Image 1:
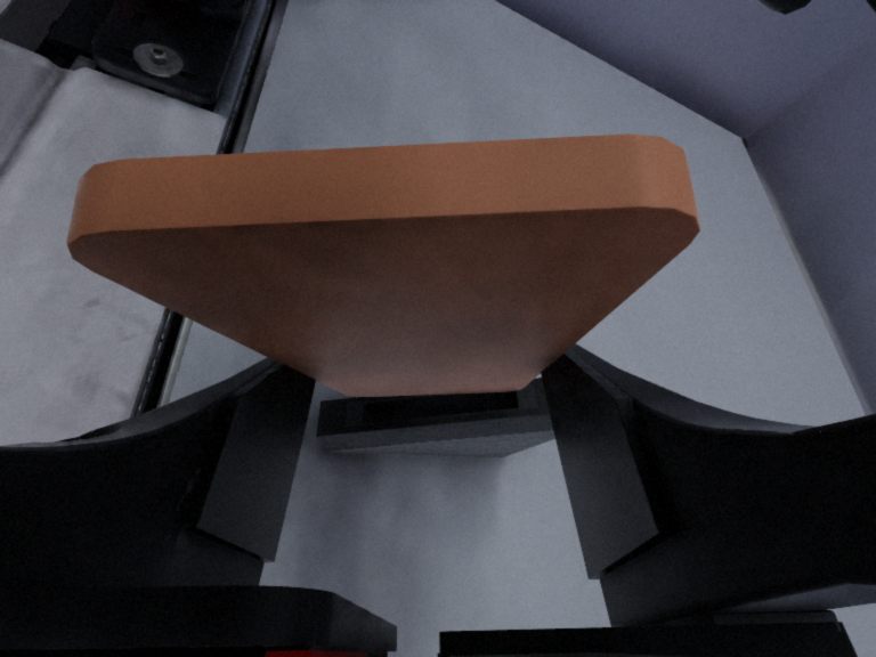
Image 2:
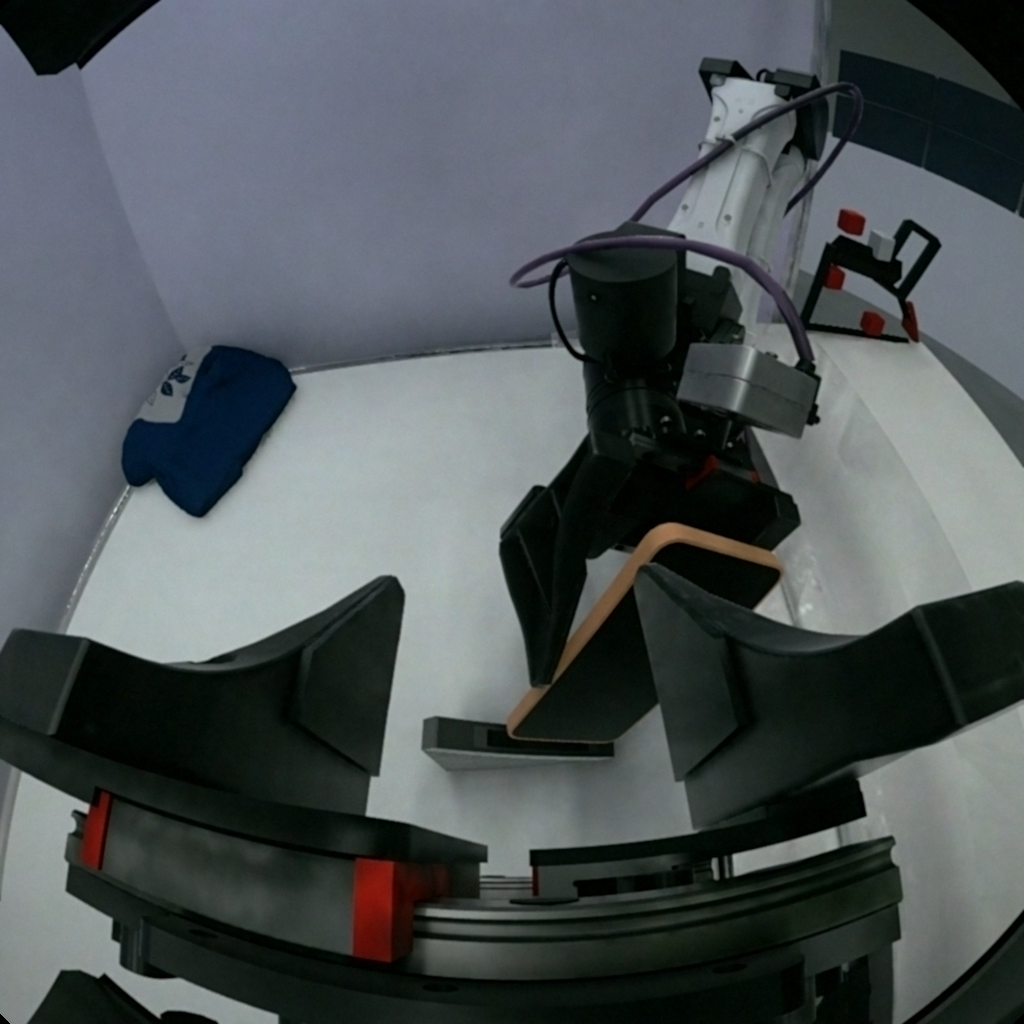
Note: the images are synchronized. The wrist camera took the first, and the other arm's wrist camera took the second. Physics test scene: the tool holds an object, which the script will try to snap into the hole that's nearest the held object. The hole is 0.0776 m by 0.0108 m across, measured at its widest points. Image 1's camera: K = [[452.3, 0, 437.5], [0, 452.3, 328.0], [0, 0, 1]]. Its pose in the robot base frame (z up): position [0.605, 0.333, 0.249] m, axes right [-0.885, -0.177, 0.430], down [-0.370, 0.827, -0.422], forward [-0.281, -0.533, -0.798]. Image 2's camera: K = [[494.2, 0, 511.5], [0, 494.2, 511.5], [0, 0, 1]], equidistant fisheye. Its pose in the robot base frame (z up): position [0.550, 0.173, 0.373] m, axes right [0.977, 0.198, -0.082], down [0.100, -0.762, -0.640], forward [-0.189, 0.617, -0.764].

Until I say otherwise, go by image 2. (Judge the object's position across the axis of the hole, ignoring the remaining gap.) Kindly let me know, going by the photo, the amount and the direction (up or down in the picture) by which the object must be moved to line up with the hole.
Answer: Down, 2 mm
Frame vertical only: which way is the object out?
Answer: Toward the top
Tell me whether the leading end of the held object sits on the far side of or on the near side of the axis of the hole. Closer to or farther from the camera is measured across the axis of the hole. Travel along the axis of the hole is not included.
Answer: near side
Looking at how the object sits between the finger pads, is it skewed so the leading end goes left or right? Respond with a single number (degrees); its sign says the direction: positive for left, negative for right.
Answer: 1
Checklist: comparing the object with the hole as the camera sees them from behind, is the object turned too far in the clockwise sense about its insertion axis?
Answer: Yes
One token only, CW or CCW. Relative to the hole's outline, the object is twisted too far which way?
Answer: CW
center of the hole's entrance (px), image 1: [438, 405]
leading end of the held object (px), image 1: [434, 384]
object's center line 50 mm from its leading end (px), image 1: [428, 364]
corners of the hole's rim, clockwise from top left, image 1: [363, 403], [515, 387], [518, 407], [362, 423]
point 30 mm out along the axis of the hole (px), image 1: [427, 377]
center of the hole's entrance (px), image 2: [541, 741]
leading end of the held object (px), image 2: [560, 735]
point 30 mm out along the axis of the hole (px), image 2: [568, 736]
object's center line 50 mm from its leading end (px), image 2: [602, 693]
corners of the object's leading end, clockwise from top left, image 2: [509, 725], [605, 731], [608, 743], [511, 738]
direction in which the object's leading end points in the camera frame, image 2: [-0.38, 0.75, 0.54]
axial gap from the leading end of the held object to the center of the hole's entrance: 25 mm
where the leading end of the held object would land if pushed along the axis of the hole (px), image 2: [538, 739]
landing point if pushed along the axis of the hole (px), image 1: [442, 407]
